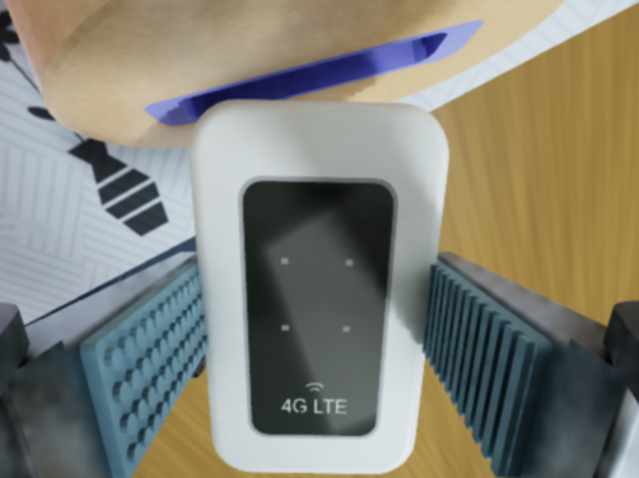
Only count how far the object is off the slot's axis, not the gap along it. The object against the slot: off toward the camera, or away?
toward the camera
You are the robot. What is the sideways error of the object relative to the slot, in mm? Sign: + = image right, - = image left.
+1.0 mm
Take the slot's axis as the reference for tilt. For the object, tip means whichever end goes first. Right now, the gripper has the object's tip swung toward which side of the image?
Right
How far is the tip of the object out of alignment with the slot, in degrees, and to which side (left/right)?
14 degrees, right
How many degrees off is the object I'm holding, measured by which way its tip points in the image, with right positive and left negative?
14°
